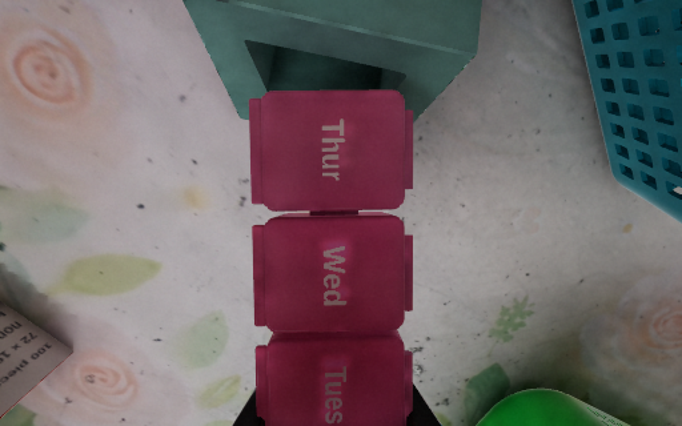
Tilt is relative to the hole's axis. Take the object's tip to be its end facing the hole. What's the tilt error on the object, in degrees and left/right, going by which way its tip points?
10° left
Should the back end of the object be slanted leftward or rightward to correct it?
It should be slanted leftward.
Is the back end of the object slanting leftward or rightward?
It slants rightward.
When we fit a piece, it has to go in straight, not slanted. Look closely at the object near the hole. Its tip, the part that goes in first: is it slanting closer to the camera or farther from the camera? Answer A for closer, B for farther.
A
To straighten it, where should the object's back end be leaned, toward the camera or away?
It should be leaned toward the camera.
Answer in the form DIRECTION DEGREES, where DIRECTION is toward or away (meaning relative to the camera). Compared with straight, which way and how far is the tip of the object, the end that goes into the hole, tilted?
toward 9
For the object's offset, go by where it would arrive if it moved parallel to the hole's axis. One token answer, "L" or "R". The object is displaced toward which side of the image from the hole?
R
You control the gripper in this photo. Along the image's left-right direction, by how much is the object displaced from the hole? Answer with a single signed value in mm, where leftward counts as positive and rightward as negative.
-3.0 mm
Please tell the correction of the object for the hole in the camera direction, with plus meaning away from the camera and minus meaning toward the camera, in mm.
+1.9 mm
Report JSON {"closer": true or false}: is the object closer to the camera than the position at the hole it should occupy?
{"closer": true}
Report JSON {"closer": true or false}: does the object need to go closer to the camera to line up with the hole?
{"closer": false}
